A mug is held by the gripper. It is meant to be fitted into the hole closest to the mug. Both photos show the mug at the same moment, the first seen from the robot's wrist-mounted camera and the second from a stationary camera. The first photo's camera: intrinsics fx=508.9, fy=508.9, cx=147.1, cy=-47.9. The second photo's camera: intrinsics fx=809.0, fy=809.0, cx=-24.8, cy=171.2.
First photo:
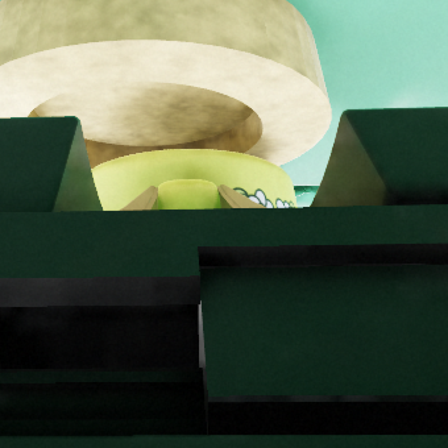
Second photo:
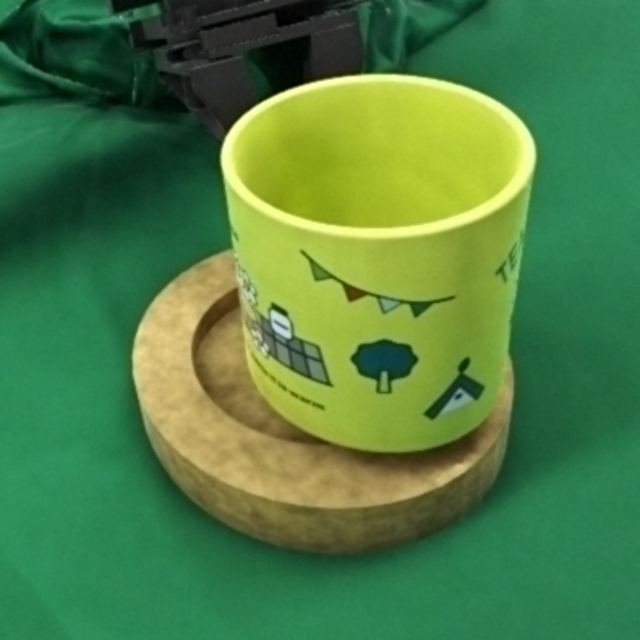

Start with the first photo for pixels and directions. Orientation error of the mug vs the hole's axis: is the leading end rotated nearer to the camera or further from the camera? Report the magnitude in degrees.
0.5° further

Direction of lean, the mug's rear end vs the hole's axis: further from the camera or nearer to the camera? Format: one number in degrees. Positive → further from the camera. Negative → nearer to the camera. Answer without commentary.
-0.5

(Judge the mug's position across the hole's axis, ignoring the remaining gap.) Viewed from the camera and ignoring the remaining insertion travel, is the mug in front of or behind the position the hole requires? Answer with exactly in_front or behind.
behind

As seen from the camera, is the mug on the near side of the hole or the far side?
far

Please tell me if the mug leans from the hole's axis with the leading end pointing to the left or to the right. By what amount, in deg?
0.3° left

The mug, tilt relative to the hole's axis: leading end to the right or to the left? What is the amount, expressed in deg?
0.3° left
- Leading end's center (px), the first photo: (183, 185)
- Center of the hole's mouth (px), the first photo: (143, 135)
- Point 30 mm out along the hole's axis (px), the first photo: (143, 222)
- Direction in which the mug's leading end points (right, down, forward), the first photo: [0.00, -0.75, 0.66]
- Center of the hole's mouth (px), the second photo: (306, 349)
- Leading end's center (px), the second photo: (367, 359)
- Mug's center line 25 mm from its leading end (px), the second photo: (366, 310)
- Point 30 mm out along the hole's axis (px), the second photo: (302, 294)
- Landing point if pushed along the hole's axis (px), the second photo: (367, 381)
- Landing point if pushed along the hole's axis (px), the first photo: (182, 154)
